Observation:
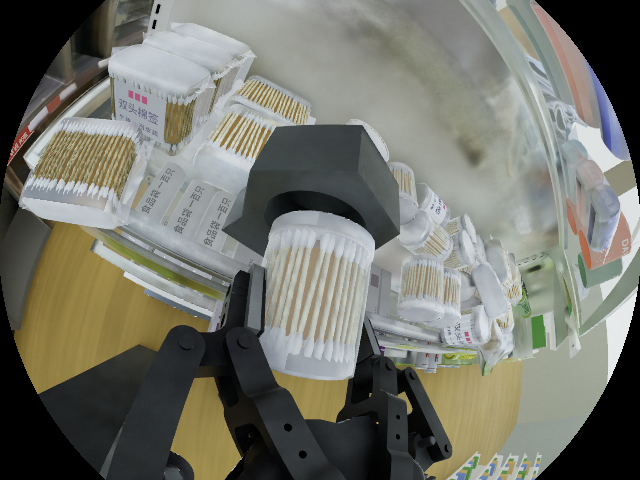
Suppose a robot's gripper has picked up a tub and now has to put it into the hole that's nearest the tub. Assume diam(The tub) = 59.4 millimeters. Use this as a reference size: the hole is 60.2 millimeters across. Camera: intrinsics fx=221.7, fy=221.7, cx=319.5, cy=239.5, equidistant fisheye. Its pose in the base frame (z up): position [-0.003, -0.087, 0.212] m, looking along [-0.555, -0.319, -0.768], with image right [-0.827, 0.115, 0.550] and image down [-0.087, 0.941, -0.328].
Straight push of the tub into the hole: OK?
Not yet. Tilt the tub's tail end 5 degrees nearer to the camera, pivoting on its leading end. Move the tub 6.5 mm to the left and 2.6 mm nearer to the camera. Then slide it straight in.
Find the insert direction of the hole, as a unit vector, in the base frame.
[-0.35, -0.94, 0.00]
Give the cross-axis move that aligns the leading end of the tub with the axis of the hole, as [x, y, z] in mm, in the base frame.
[6.5, -2.5, -0.6]
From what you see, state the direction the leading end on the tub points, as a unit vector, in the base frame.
[-0.32, -0.95, 0.07]
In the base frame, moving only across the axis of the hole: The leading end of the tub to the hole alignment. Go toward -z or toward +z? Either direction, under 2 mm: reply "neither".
neither
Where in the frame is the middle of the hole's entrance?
(313, 227)
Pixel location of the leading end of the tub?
(322, 239)
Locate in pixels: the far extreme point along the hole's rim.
(309, 250)
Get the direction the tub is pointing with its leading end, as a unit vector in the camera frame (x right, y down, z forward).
[0.19, -0.88, 0.42]
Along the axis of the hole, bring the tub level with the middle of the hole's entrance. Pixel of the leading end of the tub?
(324, 231)
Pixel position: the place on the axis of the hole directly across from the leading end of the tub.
(312, 234)
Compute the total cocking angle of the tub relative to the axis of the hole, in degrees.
5 degrees
